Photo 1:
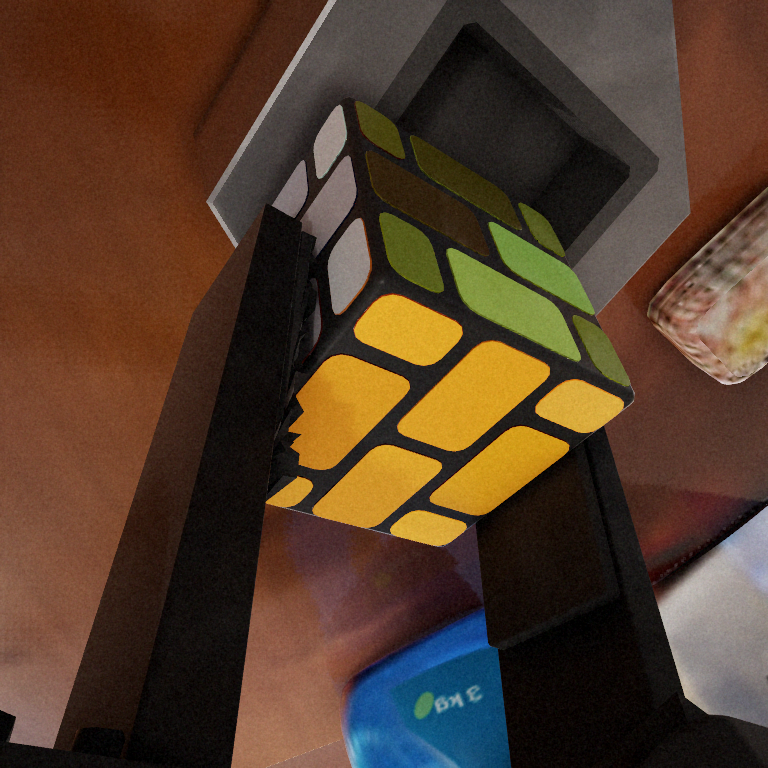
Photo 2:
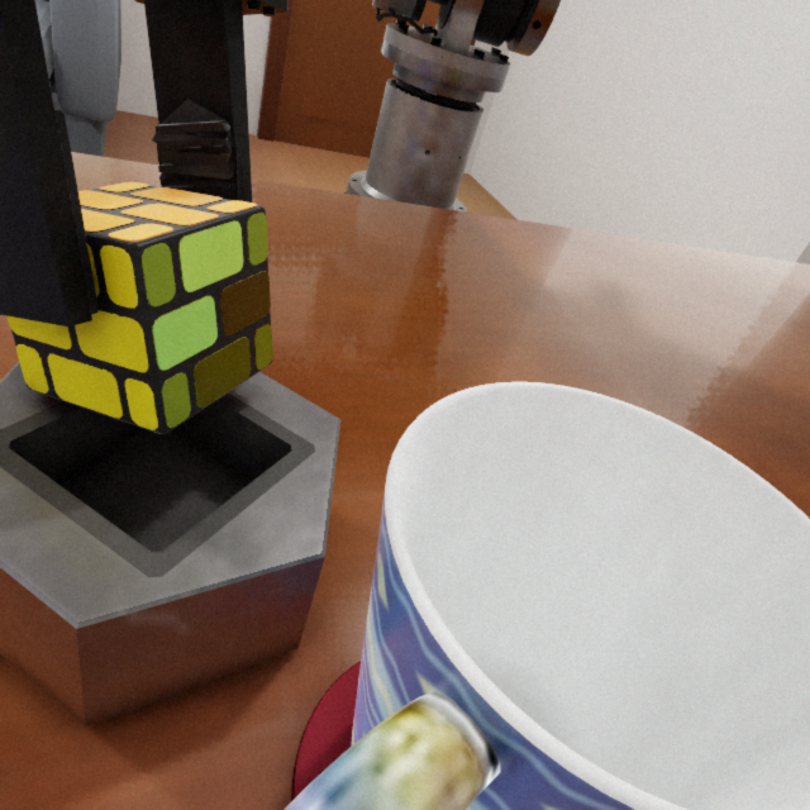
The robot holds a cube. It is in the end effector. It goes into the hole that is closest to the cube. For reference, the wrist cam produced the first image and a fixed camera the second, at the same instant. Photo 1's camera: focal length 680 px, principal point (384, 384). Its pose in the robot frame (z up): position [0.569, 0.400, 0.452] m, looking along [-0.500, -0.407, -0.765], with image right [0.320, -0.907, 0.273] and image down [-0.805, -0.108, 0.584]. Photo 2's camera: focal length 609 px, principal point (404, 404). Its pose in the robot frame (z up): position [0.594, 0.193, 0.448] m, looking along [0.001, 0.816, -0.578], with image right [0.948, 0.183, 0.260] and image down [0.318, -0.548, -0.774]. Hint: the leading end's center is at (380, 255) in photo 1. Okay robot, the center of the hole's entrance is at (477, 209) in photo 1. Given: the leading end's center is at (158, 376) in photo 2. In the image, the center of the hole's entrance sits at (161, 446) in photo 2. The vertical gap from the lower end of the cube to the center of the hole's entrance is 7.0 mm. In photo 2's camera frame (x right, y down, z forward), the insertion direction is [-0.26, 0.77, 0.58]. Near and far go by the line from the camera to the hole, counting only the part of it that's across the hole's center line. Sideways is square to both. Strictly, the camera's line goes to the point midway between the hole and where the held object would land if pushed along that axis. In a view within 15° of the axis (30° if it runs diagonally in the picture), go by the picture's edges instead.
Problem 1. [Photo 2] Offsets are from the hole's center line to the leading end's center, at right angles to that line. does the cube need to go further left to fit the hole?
no
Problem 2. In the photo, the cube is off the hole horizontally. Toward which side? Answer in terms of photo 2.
The left side
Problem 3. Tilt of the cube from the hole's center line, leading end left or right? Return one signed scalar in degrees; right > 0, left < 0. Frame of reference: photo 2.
8.8
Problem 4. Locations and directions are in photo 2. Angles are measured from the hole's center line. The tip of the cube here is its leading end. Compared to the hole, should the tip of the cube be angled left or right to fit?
Left.
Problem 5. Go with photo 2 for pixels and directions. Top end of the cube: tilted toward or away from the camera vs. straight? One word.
away
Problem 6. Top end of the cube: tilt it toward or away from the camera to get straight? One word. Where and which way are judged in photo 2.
toward
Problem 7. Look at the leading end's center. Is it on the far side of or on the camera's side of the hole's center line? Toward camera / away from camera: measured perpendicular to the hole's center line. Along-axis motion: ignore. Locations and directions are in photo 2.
far side
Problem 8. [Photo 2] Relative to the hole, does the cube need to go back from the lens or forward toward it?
Forward toward the lens, 25.3 mm.
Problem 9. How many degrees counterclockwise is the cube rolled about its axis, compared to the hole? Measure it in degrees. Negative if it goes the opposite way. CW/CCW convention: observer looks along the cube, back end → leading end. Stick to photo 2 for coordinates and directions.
4.6
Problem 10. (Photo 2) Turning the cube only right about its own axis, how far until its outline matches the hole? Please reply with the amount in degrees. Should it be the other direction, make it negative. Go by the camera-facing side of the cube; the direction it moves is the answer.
-4.6
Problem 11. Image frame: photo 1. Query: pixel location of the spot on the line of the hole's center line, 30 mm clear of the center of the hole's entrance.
(535, 268)
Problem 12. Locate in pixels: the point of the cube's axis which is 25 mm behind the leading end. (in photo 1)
(397, 333)
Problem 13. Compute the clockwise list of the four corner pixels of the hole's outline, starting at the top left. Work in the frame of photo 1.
(470, 15), (634, 170), (482, 348), (308, 250)
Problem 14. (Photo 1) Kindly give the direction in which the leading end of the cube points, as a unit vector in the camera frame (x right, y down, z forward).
[-0.13, -0.73, 0.67]
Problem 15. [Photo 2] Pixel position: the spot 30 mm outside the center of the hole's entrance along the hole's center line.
(164, 364)
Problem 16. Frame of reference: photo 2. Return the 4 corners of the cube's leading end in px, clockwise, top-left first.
(23, 390), (154, 330), (276, 363), (164, 438)
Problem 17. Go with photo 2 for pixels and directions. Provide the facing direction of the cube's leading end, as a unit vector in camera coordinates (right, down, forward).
[-0.07, 0.86, 0.50]
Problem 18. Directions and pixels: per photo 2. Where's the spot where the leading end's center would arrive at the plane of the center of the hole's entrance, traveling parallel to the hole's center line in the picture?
(157, 393)
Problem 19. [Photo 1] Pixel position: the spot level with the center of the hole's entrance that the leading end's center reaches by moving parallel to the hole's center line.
(372, 241)
